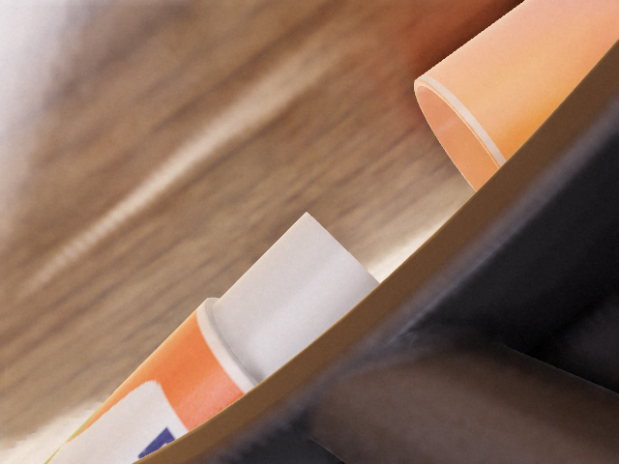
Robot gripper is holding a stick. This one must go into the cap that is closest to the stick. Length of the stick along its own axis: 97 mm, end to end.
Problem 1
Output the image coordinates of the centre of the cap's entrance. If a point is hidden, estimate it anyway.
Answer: [467, 158]

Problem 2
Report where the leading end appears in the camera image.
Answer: [368, 273]

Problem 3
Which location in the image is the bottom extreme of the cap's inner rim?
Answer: [520, 229]

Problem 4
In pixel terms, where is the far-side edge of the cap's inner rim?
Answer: [457, 167]

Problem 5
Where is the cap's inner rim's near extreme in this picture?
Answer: [481, 144]

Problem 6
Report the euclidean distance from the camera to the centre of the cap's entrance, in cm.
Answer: 8.0 cm

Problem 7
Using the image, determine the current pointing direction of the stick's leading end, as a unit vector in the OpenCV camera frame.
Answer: [0.70, -0.71, -0.02]

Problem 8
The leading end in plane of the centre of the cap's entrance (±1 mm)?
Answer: no

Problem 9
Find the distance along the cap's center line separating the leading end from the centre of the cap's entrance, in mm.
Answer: 21 mm

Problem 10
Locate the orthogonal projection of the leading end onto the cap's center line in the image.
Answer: [351, 239]

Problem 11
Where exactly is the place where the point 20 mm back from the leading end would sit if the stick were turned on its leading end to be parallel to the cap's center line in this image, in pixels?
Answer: [253, 352]

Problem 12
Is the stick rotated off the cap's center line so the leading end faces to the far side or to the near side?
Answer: far side

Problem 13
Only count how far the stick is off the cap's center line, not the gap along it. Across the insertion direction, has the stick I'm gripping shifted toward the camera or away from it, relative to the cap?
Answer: It has shifted toward the camera.

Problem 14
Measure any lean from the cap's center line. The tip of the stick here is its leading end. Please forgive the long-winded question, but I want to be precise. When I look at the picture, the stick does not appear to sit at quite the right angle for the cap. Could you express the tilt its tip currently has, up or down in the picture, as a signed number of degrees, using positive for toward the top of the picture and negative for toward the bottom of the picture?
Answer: +10°

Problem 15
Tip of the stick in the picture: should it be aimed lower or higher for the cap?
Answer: lower

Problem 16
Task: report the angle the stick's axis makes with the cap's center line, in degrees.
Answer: 12°
